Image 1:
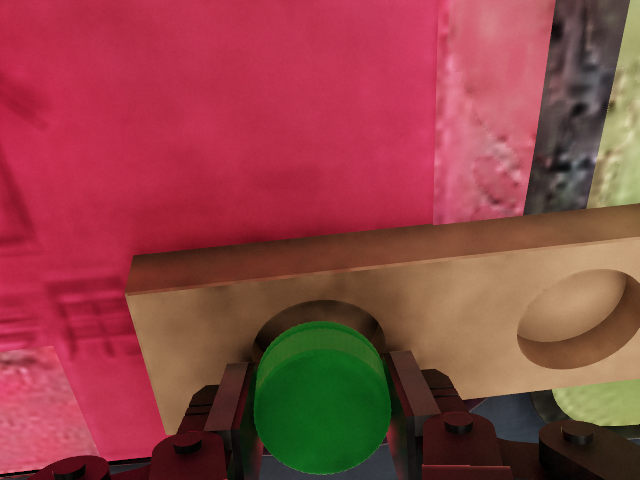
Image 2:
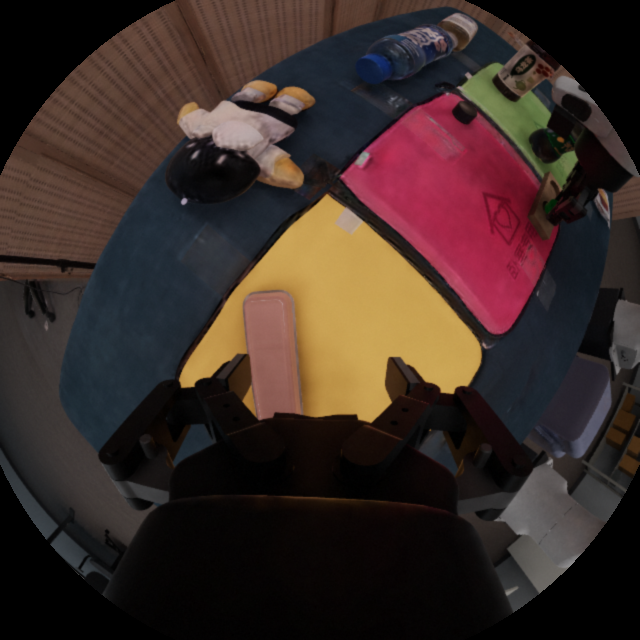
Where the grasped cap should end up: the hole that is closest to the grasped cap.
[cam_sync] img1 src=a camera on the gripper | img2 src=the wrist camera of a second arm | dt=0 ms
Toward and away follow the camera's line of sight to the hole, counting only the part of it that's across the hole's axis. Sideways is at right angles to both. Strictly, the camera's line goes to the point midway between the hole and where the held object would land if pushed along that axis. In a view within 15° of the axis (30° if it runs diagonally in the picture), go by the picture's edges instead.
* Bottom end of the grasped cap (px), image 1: (320, 379)
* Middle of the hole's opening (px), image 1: (319, 352)
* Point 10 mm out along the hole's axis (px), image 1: (323, 382)
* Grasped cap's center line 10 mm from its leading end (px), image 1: (322, 399)
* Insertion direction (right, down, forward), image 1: [-0.10, -0.55, 0.83]
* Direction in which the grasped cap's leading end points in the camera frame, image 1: [-0.02, -0.25, 0.97]
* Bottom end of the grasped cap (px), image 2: (551, 212)
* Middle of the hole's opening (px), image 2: (548, 210)
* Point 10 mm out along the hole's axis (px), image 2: (552, 209)
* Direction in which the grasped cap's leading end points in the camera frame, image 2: [0.25, 0.07, 0.96]
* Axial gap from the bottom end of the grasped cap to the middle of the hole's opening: 5.4 mm
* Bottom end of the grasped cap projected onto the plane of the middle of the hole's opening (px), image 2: (549, 212)
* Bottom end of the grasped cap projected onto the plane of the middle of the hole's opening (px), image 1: (318, 363)
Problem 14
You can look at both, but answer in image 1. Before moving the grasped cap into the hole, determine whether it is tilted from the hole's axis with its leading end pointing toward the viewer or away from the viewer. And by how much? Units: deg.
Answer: Away, 20 degrees
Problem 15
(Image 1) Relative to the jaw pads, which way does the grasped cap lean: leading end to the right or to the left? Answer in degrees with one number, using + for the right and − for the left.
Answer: 0
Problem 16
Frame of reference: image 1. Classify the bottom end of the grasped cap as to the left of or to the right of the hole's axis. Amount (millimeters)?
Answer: Left, 0.6 mm
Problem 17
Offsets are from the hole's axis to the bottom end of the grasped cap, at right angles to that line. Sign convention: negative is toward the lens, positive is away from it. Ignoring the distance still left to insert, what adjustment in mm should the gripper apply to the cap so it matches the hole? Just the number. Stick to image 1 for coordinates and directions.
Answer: -3.7
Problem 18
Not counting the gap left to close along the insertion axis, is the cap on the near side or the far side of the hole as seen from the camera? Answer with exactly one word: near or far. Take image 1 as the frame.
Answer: far
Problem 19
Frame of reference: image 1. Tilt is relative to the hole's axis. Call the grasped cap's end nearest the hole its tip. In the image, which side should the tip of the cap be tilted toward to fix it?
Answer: Left
